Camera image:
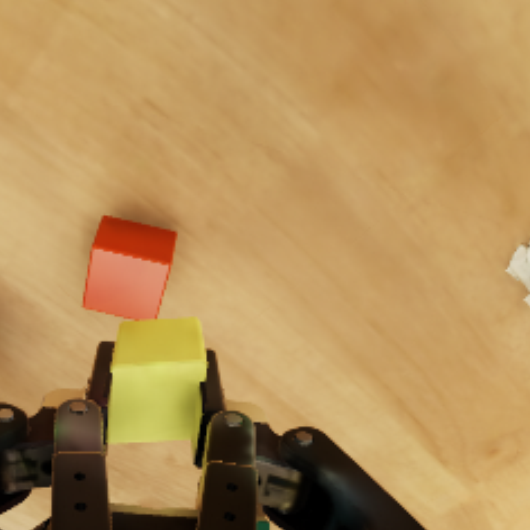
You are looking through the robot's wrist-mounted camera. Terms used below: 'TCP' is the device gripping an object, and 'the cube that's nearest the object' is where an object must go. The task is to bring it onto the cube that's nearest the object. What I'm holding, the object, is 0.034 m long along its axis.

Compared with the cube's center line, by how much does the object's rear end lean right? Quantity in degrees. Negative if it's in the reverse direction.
3

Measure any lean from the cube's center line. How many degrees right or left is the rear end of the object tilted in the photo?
3° right.

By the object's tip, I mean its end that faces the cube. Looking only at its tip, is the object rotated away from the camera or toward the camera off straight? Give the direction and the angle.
Away from the camera, 16°
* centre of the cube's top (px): (124, 287)
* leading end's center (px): (155, 354)
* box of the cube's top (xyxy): [80, 245, 172, 326]
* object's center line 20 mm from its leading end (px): (154, 381)
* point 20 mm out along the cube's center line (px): (116, 316)
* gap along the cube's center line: 37.9 mm
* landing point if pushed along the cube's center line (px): (165, 293)
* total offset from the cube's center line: 17.2 mm
